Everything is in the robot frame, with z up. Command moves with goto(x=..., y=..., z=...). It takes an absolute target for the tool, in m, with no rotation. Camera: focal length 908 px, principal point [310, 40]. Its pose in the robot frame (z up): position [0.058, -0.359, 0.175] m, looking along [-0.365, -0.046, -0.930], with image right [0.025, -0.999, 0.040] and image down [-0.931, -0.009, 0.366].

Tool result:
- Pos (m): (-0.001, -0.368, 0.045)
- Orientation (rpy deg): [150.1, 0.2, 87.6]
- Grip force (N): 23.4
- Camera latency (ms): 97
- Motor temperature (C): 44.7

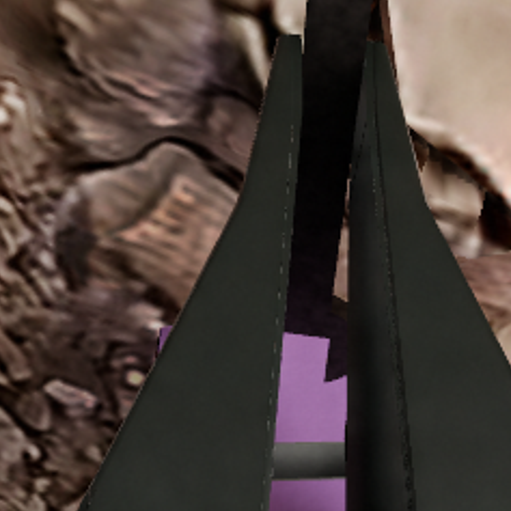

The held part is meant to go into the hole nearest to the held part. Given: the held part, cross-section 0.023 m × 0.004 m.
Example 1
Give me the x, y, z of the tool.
(-0.001, -0.368, 0.045)
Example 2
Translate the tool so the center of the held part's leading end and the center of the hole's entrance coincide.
goto(x=-0.024, y=-0.366, z=0.045)
